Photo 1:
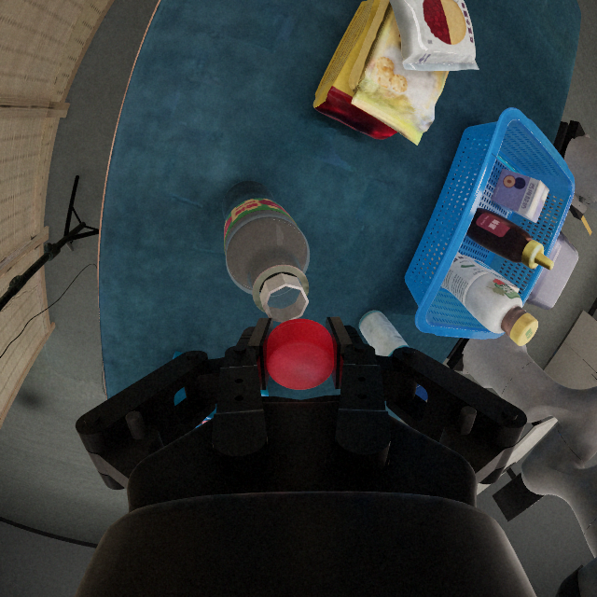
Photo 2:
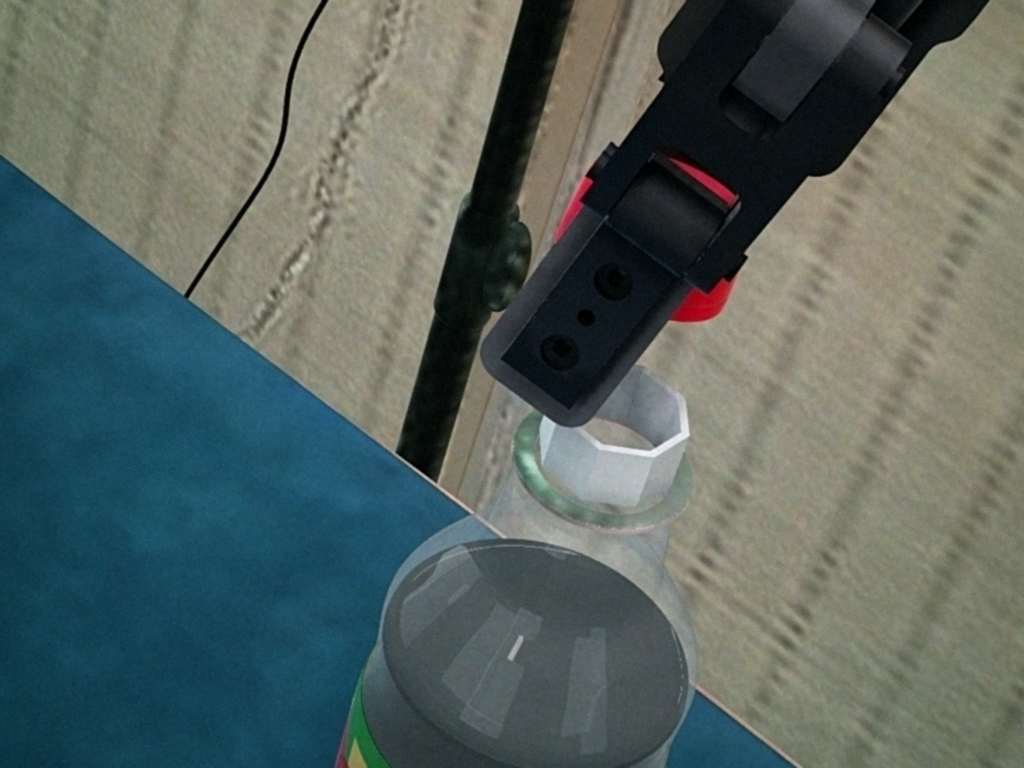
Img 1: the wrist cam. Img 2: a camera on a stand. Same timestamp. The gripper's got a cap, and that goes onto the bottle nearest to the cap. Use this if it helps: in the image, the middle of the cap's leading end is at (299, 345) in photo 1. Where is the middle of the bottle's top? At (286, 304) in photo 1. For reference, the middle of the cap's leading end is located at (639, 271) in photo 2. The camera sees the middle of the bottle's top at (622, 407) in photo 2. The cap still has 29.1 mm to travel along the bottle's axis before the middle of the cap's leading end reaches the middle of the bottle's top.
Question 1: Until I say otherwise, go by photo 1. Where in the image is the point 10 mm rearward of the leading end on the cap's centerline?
(300, 359)
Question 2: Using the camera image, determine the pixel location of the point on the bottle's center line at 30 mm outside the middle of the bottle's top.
(299, 339)
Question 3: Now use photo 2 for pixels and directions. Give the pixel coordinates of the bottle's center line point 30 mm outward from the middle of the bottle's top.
(667, 277)
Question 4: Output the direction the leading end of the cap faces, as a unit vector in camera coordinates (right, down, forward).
[-0.35, 0.81, 0.46]
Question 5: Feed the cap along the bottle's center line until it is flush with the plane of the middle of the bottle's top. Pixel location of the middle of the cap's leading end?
(597, 397)
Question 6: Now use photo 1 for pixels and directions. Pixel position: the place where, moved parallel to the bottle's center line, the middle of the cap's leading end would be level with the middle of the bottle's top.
(286, 311)
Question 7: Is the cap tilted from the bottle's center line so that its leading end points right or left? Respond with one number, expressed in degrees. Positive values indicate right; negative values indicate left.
12
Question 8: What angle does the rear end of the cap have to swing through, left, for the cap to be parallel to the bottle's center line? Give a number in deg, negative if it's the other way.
-12
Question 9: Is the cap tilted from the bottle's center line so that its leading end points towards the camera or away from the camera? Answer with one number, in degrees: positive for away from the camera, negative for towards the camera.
7
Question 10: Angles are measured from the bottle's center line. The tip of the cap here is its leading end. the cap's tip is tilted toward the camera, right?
no
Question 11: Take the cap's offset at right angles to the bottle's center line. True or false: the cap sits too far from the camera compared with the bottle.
True
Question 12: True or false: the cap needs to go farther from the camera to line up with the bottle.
False
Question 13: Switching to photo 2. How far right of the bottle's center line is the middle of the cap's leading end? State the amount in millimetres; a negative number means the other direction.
-4.8
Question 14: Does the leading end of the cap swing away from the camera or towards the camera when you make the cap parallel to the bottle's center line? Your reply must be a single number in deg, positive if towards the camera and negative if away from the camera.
-13
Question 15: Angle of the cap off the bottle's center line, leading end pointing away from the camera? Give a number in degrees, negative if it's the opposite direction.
-13
